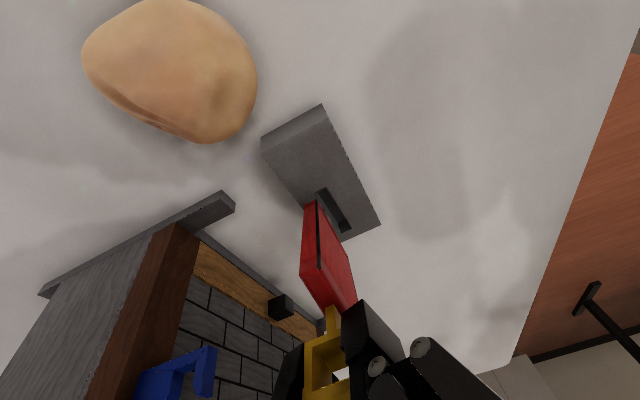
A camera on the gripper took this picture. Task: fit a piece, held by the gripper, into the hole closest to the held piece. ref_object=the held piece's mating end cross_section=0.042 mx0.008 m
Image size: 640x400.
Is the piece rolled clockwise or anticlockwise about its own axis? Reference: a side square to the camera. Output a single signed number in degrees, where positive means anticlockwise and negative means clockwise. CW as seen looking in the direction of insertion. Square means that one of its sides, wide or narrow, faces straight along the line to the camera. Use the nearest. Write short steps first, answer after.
Across its leading end, its midline runs from (320, 233) to (332, 228)
Square to the camera, that would run from (320, 231) to (333, 230)
So it's rolled about 20° anticlockwise
So: 20

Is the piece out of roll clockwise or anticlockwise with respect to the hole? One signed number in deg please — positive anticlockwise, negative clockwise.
-1

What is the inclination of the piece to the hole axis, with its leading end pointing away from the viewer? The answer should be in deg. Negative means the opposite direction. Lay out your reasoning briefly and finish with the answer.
If it were straight, the piece would be seen about 48° from end-on
It's seen about 26° from end-on
Its rear end leans 48 - 26 = 22° toward the viewer, so its leading end points away from the viewer
So: 22

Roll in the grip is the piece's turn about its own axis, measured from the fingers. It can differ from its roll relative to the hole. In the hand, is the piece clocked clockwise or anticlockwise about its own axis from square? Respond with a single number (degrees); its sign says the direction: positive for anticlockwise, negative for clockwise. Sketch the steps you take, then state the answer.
Across its leading end, its midline runs from (320, 233) to (332, 228)
Square in the fingers, that would run from (321, 235) to (331, 226)
So it's rolled about 15° clockwise
So: -15

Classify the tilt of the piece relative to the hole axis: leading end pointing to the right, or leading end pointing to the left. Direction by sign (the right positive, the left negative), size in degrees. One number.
3

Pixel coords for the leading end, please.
(326, 231)

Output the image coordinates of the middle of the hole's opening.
(334, 212)

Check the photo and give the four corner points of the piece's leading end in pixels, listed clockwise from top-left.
(304, 204), (316, 198), (347, 255), (336, 261)

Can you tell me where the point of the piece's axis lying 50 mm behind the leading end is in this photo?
(332, 284)

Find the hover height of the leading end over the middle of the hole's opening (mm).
14.8 mm

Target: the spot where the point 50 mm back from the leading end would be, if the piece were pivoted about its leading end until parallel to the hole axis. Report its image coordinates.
(346, 312)

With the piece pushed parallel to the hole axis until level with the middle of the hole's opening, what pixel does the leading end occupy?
(322, 213)
